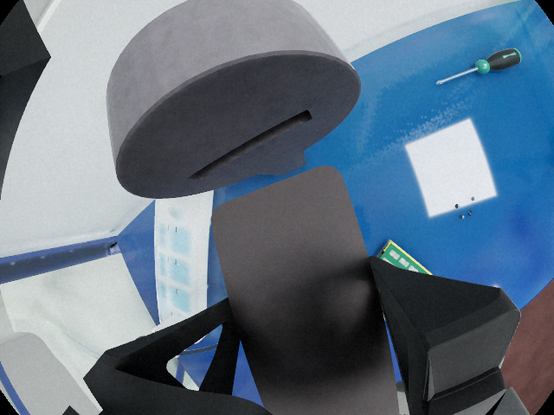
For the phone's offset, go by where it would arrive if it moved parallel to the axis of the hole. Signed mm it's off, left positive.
-3.1 mm

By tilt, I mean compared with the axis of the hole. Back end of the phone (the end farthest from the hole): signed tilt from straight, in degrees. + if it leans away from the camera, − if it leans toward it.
-10°

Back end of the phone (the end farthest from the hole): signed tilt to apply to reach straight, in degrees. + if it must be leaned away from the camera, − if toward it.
10°

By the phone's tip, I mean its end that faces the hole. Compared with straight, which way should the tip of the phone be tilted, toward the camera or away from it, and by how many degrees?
Toward the camera, 10°

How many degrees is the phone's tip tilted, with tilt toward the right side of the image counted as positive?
8°
